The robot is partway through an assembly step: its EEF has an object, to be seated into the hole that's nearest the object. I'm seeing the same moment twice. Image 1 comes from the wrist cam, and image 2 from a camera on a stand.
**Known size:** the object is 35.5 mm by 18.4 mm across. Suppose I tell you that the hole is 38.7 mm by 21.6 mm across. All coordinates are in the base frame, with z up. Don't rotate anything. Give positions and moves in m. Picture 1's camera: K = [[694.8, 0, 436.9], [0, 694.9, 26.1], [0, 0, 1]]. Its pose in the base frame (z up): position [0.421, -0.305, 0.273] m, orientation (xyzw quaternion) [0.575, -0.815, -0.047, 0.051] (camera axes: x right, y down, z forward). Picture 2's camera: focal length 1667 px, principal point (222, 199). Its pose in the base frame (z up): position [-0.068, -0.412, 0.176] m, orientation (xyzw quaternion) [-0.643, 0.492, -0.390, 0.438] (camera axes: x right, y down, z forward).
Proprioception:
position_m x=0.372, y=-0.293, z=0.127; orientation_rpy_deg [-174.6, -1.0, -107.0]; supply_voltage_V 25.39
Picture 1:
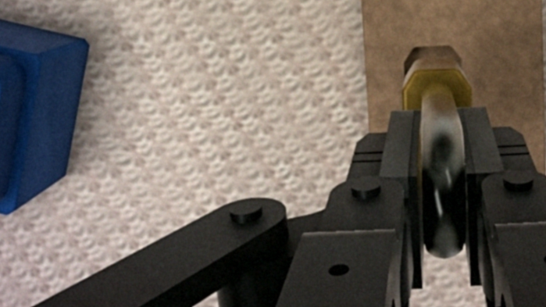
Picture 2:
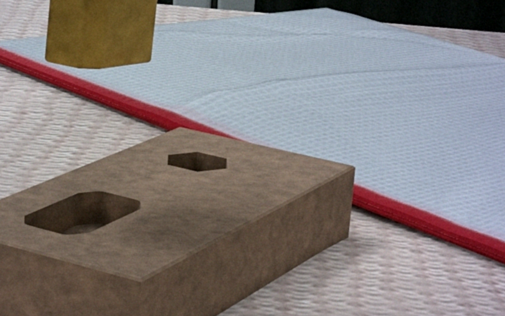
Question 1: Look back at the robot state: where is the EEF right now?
x=0.372, y=-0.293, z=0.127
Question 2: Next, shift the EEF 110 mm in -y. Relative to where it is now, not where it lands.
x=0.000, y=-0.110, z=0.000
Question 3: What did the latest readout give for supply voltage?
25.39 V
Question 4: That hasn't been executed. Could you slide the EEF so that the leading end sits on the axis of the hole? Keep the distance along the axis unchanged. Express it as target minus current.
x=-0.004, y=0.001, z=0.000
